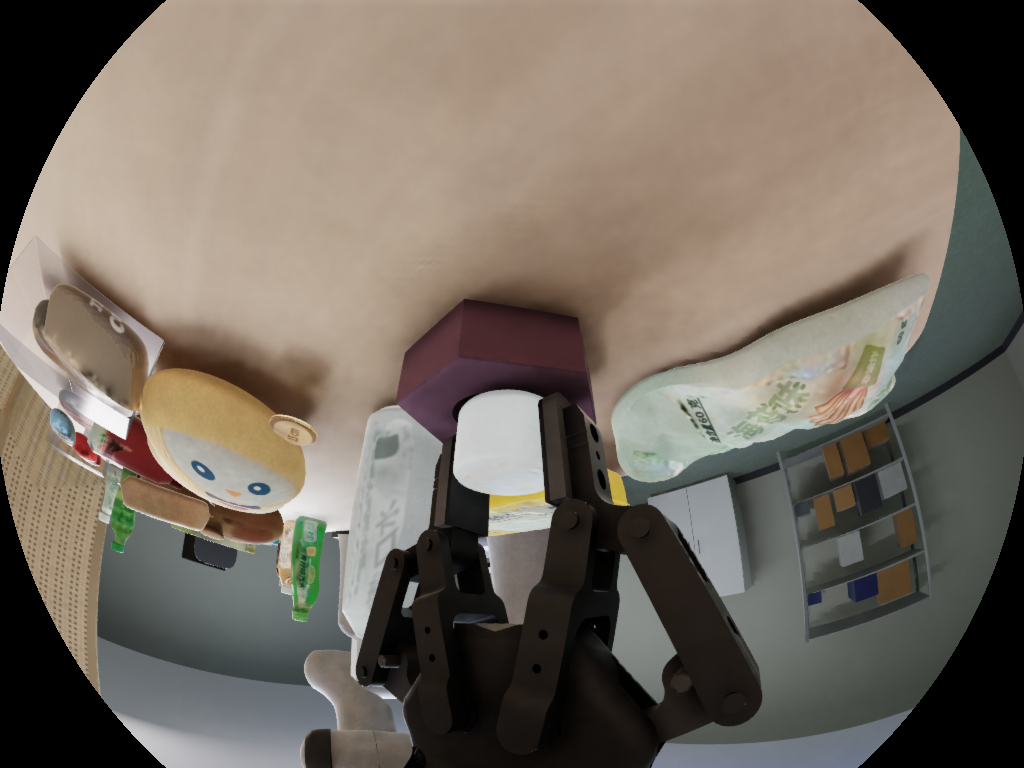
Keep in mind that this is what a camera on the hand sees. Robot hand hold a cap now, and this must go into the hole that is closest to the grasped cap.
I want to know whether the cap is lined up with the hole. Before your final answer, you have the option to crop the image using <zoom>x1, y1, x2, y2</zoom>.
<zoom>390, 310, 600, 520</zoom>
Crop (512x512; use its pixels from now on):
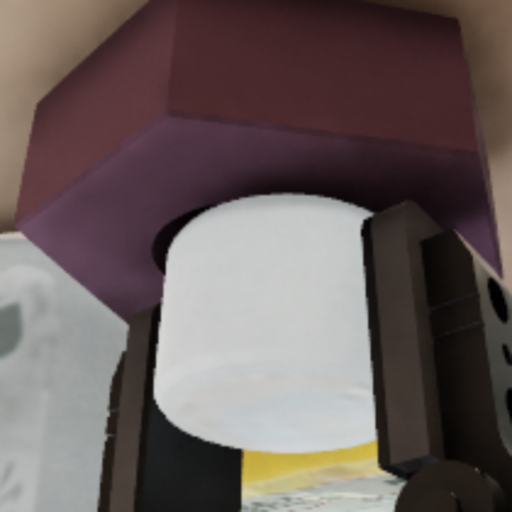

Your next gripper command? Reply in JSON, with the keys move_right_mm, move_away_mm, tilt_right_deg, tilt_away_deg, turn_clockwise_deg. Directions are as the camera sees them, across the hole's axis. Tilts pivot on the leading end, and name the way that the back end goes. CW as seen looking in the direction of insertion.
{"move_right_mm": -3.0, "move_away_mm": 6.2, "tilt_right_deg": 1, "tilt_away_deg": 5, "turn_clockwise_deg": 0}

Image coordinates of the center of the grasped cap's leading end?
(289, 262)

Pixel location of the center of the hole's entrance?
(270, 258)

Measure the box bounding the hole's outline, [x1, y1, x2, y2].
[152, 198, 388, 306]

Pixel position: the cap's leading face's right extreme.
(410, 263)

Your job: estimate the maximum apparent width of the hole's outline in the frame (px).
236 px

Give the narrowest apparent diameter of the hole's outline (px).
108 px

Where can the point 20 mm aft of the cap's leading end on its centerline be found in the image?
(287, 381)

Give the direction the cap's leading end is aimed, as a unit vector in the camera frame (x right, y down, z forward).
[0.01, -0.80, 0.60]

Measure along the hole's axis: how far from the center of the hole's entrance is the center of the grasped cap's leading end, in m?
0.0036 m

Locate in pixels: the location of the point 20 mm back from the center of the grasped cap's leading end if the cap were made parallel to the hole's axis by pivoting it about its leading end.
(289, 385)

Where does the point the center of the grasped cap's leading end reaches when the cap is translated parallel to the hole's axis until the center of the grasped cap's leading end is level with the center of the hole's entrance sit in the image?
(289, 241)

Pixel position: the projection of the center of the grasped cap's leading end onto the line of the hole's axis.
(270, 279)

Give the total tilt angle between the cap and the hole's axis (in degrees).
5°
